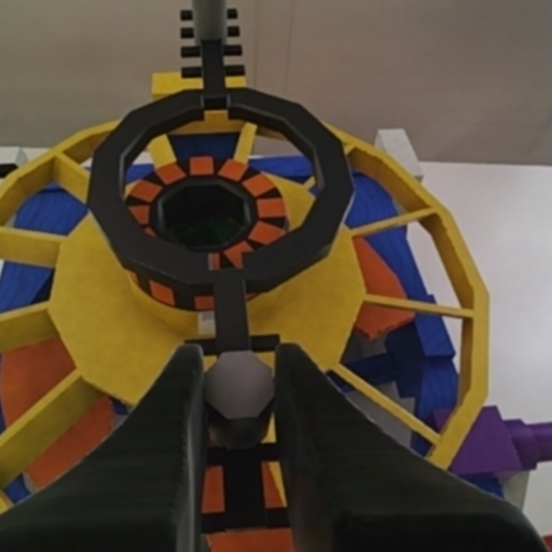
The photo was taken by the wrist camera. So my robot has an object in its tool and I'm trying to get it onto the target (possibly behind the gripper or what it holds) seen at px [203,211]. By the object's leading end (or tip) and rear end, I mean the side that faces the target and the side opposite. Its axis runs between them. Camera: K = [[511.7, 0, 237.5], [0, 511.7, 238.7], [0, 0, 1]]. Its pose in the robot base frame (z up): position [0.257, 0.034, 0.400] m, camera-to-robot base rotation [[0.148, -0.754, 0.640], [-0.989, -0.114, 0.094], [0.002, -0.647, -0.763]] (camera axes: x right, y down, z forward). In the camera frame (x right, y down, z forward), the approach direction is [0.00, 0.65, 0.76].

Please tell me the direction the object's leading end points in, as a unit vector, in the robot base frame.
[0.08, 0.02, -1.00]
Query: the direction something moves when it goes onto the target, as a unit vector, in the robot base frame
[0.00, 0.00, -1.00]
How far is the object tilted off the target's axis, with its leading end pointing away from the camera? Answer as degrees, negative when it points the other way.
5
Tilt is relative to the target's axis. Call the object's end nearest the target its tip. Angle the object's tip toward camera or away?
toward
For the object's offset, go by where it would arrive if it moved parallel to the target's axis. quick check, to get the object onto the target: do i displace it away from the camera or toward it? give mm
away from the camera, 2 mm
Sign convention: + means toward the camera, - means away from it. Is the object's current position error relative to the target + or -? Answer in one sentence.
The error is +.
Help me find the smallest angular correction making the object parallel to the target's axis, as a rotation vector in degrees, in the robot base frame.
[-1, 4, 0]
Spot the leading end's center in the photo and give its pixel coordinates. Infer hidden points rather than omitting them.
(221, 186)
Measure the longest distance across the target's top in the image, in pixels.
168 px
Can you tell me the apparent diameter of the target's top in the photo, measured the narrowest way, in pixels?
123 px
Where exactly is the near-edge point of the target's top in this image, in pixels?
(206, 279)
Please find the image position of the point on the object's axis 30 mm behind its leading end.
(219, 118)
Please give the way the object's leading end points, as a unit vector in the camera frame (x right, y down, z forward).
[-0.01, 0.58, 0.81]
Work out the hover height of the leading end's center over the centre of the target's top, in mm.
14 mm
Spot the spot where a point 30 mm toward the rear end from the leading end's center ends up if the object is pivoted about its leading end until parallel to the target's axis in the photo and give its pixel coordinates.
(218, 113)
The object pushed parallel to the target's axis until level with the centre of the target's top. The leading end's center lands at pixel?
(221, 213)
